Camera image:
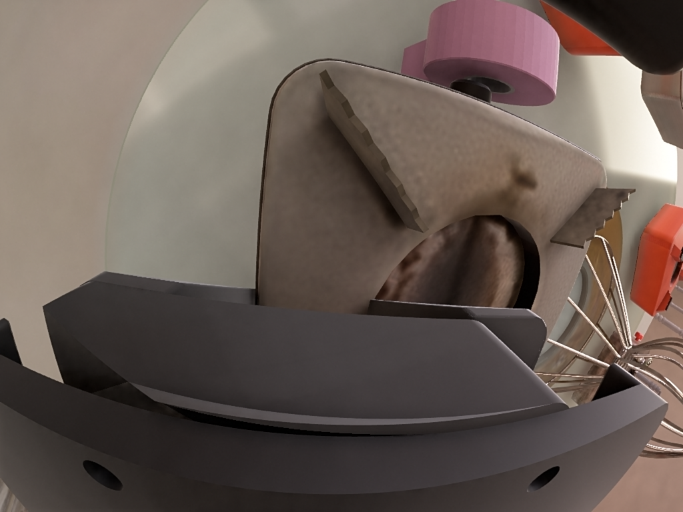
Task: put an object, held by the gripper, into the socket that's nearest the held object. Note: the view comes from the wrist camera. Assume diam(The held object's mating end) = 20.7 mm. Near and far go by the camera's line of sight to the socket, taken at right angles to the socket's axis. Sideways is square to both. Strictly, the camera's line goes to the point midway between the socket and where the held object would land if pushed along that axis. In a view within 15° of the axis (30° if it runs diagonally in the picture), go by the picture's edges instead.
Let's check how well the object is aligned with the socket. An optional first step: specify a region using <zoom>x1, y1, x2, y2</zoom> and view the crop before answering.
<zoom>360, 60, 610, 310</zoom>
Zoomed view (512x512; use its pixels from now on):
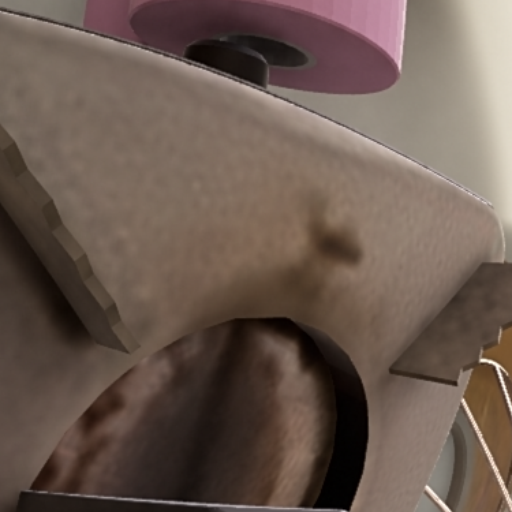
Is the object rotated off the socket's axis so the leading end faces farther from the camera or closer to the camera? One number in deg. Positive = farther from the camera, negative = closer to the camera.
-3
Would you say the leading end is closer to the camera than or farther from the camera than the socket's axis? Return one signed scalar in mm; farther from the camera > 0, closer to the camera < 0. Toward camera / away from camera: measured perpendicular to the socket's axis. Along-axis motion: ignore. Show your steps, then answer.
Leading end at x=228, y=49, socket at x=263, y=51
Gap along the axis ≈ 4.0 mm
Pushed straight in, it lands at x=230, y=33
Its miss has a component of 10.4 px closer to the camera
Scale that way ≈ 1.2 px/mm
Offset = 10.4 / 1.2 = 8.7 mm
=> -8.7
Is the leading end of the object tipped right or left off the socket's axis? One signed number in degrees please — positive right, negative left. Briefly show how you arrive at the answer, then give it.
Leading end at x=228, y=49
50 mm back along its center line: x=188, y=255
If it were straight, that would be at x=191, y=257
The difference has a component of 4.6 px left
At about 4.27 px/mm, that's 4.6 / 4.27 = 1.1 mm
Its rear end leans asin(1.1 / 50) = 1° that way, so its leading end points right
=> +1
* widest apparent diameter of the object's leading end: 81 px
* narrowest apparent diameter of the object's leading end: 18 px
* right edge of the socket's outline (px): x=308, y=62
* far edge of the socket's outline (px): x=260, y=63
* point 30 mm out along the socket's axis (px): x=245, y=168
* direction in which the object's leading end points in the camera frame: [0.15, -0.91, -0.39]
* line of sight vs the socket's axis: 73 deg
